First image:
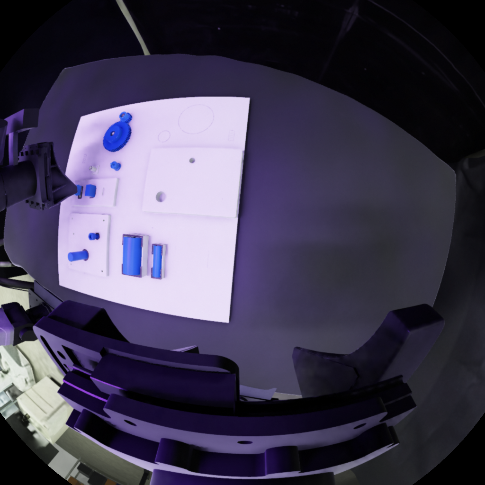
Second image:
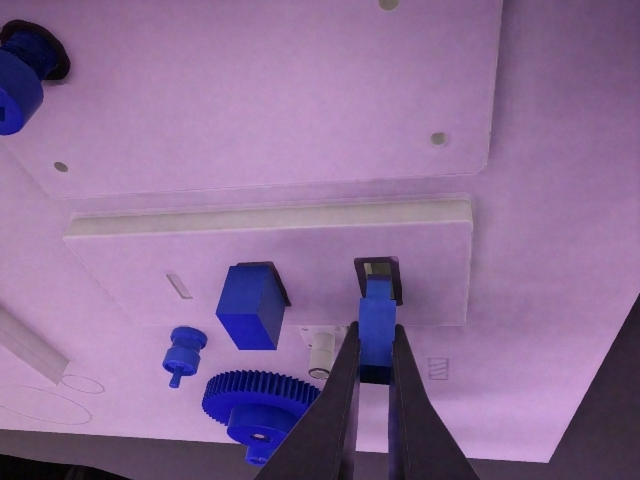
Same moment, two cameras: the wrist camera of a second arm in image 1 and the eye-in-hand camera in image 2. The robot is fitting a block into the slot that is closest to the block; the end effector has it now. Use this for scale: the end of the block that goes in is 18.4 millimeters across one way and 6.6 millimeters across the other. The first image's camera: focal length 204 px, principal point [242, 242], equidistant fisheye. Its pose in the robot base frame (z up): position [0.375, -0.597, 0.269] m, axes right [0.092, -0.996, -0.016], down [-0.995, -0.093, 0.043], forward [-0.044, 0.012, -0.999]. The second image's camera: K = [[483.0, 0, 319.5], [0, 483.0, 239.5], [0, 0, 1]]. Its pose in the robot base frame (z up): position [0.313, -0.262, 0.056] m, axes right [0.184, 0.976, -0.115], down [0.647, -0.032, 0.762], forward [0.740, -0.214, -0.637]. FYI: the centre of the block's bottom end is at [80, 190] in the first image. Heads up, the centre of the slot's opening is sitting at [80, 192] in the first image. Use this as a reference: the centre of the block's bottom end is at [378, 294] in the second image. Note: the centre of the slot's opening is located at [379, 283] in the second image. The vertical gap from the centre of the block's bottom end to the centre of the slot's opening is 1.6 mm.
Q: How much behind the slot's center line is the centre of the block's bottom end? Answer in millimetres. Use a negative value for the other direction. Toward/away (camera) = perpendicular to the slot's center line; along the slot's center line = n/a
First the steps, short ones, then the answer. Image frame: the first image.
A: The first image: leading end at [80, 190], slot at [80, 192]
The second image: leading end at [378, 294], slot at [379, 283]
Let g be the gap along the axis, d the offset away from the first image's camera, and s the offset downward in the first image
s ≈ -3.6 mm
In the first image it looks 1.1 mm out along the axis: 0.74 g + 0.67 d = 1.1
In the second image it looks -0.3 mm across the axis (right is positive): 1.0 d + 0.05 s = -0.3
Solving: g = 1.6 mm, d = -0.1 mm
=> -0.1
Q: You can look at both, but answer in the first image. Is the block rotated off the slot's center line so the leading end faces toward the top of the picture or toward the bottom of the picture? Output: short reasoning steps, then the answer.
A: Leading end at [80, 190]
10 mm back along its center line: [76, 190]
If it were straight, that would be at [76, 189]
The difference has a component of 0.3 px toward the bottom of the picture
At about 0.53 px/mm, that's 0.3 / 0.53 = 0.6 mm
Its back end leans asin(0.6 / 10) = 3° that way, so its leading end points toward the top of the picture
=> up
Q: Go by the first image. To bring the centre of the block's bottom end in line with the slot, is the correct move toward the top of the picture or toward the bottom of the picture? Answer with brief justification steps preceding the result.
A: Leading end at [80, 190], slot at [80, 192]
Gap along the axis ≈ 1.6 mm
Pushed straight in, it lands at [80, 190]
Its miss has a component of 1.9 px toward the top of the picture
Scale that way ≈ 0.52 px/mm
Offset = 1.9 / 0.52 = 3.7 mm
=> down
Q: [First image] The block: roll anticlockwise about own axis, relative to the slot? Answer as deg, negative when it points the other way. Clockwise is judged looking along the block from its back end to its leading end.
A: -7
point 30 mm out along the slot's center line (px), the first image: [69, 190]
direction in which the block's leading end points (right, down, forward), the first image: [0.03, -0.11, 0.99]
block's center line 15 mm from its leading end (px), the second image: [376, 338]
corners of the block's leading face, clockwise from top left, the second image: [367, 273], [391, 275], [388, 313], [366, 312]
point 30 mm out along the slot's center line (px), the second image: [375, 380]
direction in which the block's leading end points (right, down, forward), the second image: [0.12, -0.72, 0.68]
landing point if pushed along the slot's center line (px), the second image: [378, 290]
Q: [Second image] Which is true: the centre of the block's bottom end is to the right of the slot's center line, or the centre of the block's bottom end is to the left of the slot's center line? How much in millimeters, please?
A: 0.3 mm left
